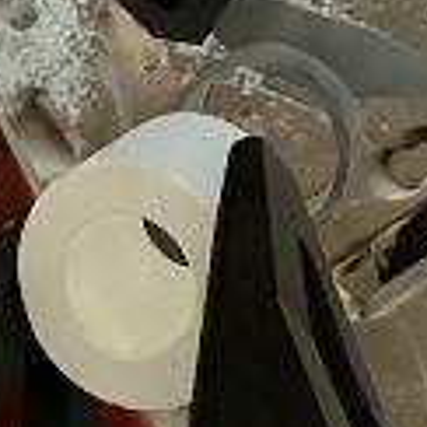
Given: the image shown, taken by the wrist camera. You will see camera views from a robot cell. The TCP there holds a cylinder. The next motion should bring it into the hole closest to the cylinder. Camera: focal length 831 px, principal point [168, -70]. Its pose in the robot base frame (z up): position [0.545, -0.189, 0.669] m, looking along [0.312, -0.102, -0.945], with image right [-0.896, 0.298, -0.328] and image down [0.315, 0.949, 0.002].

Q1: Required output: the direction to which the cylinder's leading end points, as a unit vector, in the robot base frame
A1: [0.01, 0.00, -1.00]
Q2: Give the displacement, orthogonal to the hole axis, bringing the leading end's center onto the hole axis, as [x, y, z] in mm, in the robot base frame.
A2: [-3.2, -1.4, 0.0]
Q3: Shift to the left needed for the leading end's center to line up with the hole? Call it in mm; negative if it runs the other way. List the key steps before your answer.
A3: Leading end at [194, 210], hole at [253, 150]
Gap along the axis ≈ 33.2 mm
Pushed straight in, it lands at [241, 160]
Its miss has a component of 12.3 px to the left
Scale that way ≈ 4.66 px/mm
Offset = 12.3 / 4.66 = 2.6 mm
Answer: -2.6
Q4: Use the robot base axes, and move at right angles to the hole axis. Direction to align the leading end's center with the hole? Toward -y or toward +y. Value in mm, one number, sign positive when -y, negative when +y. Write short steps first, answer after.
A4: Move to the right ≈ 2.6 mm, along [-0.95, 0.32, 0.00]
Move toward the bottom of the picture ≈ -2.3 mm, along [0.32, 0.95, 0.00]
y: 2.6 × 0.32 + -2.3 × 0.95 = -1.4 mm
Answer: 1.4
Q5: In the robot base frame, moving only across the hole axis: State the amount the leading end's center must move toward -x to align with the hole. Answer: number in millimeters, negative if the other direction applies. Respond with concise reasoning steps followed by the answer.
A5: Move to the right ≈ 2.6 mm, along [-0.95, 0.32, 0.00]
Move toward the bottom of the picture ≈ -2.3 mm, along [0.32, 0.95, 0.00]
x: 2.6 × -0.95 + -2.3 × 0.32 = -3.2 mm
Answer: 3.2
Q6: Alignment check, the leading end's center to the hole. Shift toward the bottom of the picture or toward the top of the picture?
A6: Up
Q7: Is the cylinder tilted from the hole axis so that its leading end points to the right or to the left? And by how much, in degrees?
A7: 0°
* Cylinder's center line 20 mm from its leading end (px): [156, 253]
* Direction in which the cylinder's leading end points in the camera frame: [0.32, 0.00, 0.95]
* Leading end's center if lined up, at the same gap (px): [209, 199]
